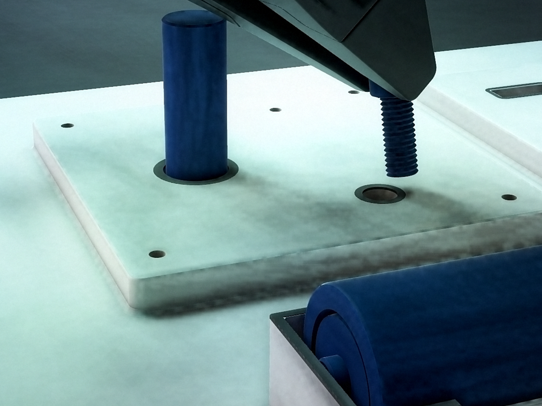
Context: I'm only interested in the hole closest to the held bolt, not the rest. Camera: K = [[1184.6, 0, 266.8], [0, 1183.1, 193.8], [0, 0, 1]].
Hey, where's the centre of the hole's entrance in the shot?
(380,193)

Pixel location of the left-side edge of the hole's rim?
(362,192)

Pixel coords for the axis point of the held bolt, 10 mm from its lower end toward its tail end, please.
(399,134)

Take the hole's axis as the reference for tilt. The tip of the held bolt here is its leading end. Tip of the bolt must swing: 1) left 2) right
1

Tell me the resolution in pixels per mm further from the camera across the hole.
1.5

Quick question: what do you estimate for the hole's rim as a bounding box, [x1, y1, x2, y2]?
[362, 186, 397, 200]

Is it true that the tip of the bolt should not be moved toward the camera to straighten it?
Yes

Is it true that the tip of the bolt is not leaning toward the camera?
No

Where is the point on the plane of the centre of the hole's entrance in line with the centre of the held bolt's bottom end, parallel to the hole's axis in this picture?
(401,189)

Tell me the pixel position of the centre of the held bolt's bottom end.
(402,173)

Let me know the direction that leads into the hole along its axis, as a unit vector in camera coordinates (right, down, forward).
[-0.01, 0.92, 0.39]

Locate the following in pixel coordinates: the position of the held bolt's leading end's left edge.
(385,174)

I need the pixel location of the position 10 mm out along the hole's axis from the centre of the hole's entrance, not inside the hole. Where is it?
(381,156)

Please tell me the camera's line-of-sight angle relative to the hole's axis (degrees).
67 degrees

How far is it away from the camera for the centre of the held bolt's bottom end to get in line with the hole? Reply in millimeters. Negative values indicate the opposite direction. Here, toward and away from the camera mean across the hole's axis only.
-3.6

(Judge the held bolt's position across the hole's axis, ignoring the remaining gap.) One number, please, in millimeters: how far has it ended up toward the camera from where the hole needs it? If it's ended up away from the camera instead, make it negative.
-3.6 mm

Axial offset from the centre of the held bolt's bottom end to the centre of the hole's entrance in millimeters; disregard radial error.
4.3 mm
